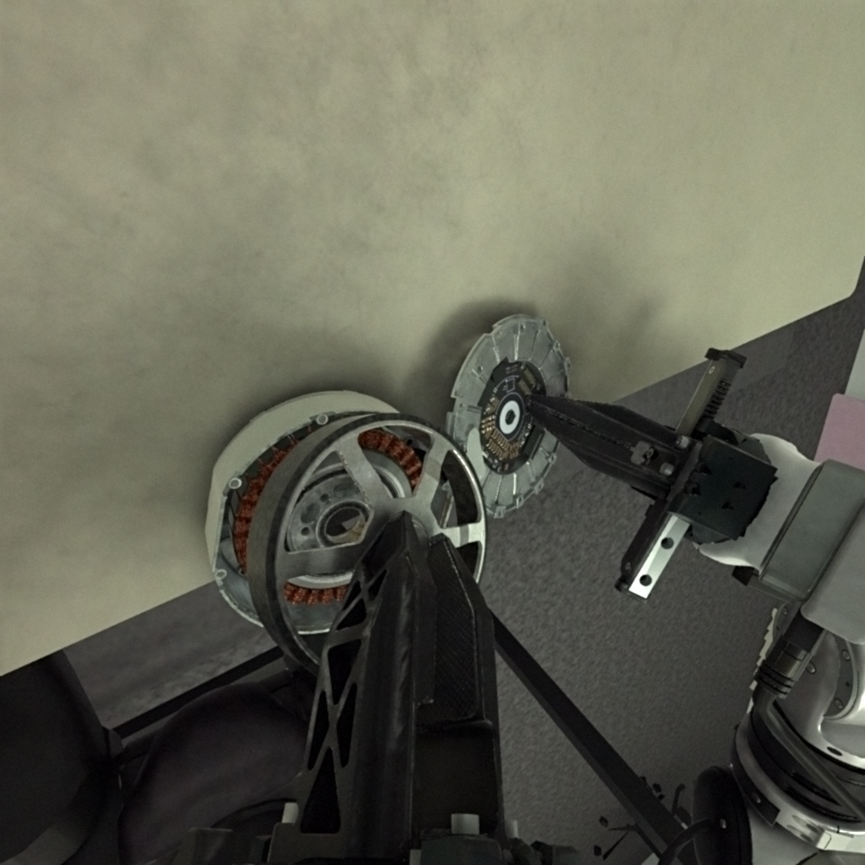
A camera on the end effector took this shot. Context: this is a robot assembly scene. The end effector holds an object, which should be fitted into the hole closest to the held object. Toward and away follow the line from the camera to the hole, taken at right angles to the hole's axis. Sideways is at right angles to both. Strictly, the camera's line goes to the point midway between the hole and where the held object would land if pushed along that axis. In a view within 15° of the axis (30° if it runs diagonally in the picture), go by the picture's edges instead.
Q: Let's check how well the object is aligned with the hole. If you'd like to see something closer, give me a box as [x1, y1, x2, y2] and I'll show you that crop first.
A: [300, 490, 410, 600]
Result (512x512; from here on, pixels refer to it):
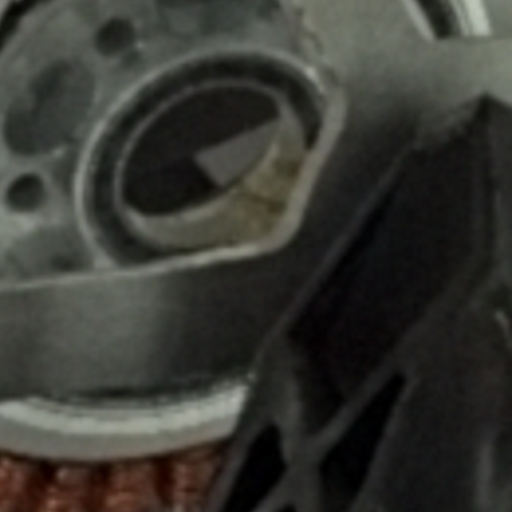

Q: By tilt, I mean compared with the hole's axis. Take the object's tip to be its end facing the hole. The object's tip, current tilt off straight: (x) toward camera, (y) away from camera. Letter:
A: y

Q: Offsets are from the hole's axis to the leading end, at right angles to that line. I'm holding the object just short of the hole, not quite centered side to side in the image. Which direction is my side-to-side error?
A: Rightward.

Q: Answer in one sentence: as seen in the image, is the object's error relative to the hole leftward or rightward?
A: Its error is rightward.

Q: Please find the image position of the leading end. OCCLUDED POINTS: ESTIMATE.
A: (261, 210)

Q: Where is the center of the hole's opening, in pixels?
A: (212, 167)

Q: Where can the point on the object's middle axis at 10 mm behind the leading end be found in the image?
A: (332, 228)

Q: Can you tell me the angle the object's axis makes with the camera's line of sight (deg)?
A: 33 degrees

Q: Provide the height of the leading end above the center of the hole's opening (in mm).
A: 11.0 mm

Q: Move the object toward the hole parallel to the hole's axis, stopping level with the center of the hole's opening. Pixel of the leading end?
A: (214, 139)

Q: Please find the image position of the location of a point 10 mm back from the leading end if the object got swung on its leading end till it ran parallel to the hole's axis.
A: (309, 282)
